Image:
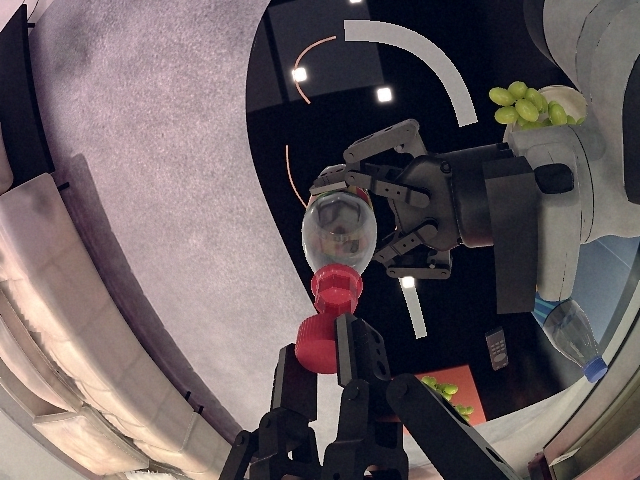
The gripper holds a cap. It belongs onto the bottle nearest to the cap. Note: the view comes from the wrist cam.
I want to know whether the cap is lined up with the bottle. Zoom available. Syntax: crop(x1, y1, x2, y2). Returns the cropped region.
crop(290, 260, 400, 370)
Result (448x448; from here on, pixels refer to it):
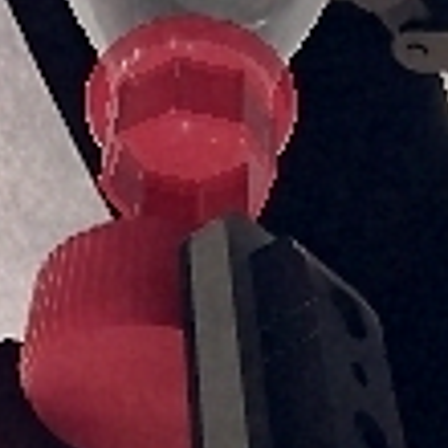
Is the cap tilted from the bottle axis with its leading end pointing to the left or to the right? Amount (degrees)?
0°
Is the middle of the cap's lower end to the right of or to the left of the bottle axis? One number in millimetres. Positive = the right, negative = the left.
-3.7
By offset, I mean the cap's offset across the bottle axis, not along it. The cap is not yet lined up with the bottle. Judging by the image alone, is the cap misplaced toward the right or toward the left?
Toward the left
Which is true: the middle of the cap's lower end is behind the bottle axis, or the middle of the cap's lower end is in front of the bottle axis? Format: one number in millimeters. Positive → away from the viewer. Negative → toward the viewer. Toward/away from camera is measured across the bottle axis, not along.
3.5
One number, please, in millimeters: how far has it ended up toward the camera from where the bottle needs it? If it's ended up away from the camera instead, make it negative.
-3.5 mm
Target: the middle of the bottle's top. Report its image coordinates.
(187, 179)
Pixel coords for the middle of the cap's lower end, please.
(152, 303)
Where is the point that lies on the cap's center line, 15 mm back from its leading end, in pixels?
(145, 393)
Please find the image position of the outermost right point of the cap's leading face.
(271, 309)
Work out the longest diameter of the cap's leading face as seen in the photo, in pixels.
238 px
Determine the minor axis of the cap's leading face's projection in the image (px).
161 px
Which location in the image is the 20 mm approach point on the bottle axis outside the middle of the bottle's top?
(182, 280)
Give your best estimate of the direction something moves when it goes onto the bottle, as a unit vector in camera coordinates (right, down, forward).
[0.07, -0.46, 0.88]
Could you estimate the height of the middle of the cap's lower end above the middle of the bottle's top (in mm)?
21.0 mm
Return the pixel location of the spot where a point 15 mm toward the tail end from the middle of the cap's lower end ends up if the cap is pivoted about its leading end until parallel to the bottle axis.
(144, 393)
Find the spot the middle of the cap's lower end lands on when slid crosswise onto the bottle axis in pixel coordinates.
(182, 286)
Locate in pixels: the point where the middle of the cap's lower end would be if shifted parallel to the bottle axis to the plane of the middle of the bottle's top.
(160, 196)
